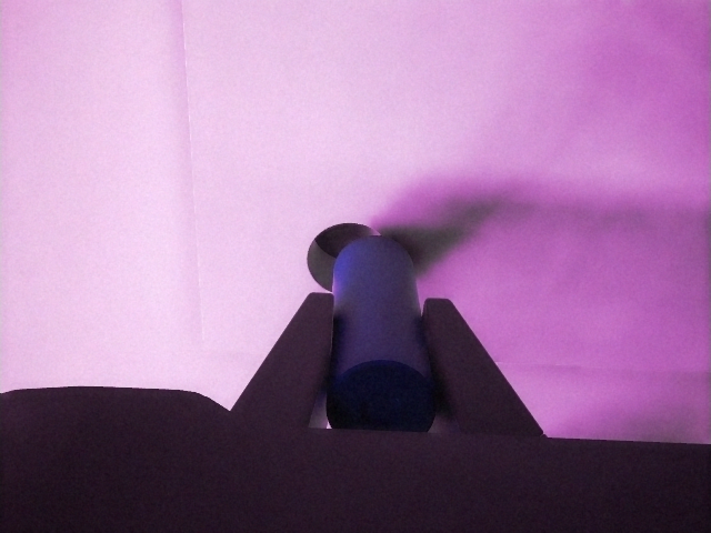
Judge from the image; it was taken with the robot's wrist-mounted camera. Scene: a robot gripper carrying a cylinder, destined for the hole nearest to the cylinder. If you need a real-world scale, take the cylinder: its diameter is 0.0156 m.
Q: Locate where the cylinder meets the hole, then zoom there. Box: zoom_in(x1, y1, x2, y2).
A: zoom_in(200, 160, 530, 490)
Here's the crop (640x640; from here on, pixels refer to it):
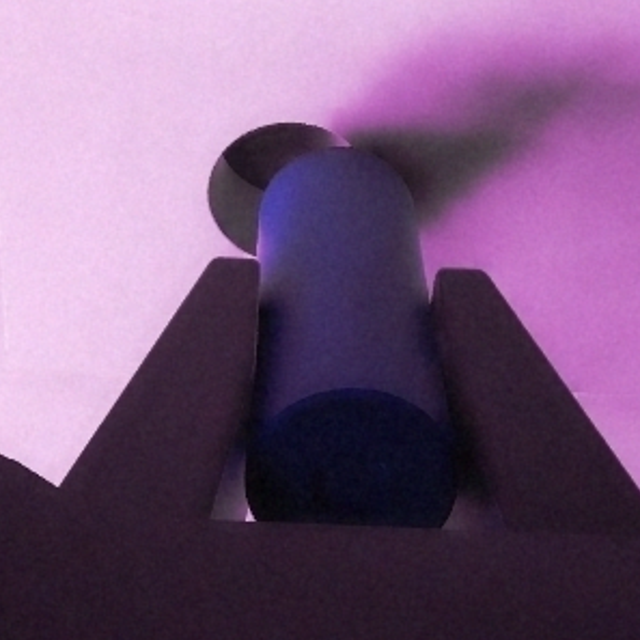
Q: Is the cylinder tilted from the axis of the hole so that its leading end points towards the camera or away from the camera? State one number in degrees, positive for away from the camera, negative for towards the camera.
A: +9
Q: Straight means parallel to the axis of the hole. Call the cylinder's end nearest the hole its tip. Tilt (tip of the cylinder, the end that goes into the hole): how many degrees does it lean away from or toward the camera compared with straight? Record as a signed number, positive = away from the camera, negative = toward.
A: 9°
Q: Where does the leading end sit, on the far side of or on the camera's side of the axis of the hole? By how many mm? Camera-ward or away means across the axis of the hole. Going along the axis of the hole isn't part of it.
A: Camera's side, 0.2 mm
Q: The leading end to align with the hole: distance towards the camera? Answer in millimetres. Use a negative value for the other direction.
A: -0.2
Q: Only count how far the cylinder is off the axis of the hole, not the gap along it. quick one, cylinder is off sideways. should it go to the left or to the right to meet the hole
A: to the left
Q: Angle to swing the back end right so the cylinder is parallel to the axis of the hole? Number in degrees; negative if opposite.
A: -1
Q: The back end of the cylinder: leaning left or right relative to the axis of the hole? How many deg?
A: Right, 1°
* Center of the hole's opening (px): [290, 195]
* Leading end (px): [336, 217]
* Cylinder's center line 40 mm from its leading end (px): [348, 421]
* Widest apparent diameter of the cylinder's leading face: 155 px
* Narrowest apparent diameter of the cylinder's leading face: 142 px
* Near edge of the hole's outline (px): [290, 123]
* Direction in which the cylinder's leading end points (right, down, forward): [0.00, -0.39, 0.92]
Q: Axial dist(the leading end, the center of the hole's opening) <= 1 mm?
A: No
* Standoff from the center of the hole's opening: 4.5 mm
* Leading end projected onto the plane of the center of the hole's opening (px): [336, 193]
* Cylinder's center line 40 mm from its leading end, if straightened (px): [341, 486]
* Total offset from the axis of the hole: 4.7 mm
